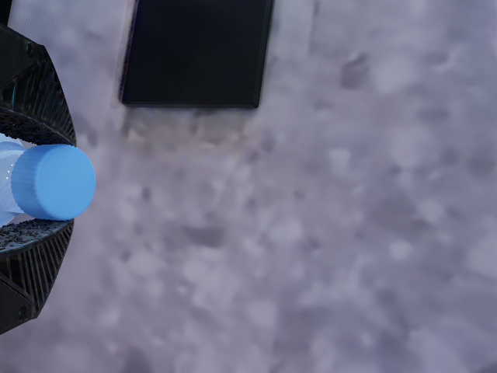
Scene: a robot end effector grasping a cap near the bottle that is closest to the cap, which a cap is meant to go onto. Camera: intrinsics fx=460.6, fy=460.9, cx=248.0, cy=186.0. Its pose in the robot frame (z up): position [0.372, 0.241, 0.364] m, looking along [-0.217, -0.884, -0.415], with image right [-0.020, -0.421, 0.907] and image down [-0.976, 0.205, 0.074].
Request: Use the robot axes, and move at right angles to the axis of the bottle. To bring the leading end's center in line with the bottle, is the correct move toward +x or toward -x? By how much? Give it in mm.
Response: 1 mm +x
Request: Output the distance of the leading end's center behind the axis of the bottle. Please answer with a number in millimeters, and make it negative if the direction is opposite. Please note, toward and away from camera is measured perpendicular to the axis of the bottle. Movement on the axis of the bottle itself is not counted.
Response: +5
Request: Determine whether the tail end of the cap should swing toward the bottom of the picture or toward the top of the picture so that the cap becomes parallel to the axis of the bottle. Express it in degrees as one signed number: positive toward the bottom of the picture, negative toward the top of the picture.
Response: +3.1
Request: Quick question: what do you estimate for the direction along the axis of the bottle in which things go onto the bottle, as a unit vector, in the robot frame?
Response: [0.00, 0.00, -1.00]
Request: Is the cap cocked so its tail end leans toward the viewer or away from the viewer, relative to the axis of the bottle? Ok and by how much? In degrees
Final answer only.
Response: 3.4 degrees toward
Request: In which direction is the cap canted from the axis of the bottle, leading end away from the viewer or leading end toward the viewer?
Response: Away
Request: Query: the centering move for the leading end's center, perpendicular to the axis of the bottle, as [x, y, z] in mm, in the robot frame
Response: [0.7, 5.1, 0.0]
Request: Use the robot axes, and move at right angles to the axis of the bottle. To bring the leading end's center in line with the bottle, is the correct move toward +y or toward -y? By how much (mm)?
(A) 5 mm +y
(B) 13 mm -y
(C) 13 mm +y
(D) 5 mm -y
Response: A
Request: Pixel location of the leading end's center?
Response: (44, 182)
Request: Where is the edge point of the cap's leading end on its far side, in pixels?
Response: (74, 184)
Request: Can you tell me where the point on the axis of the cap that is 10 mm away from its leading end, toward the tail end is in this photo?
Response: (61, 182)
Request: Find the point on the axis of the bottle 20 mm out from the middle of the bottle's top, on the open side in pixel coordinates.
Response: (61, 185)
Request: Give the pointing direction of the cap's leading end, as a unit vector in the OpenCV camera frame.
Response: [-0.88, -0.02, 0.47]
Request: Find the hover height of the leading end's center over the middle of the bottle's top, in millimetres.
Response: 5
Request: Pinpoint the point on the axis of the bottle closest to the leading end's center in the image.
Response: (33, 182)
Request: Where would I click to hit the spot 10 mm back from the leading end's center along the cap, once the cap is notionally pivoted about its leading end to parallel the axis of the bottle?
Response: (62, 183)
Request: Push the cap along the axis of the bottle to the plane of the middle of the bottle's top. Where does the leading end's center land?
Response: (35, 181)
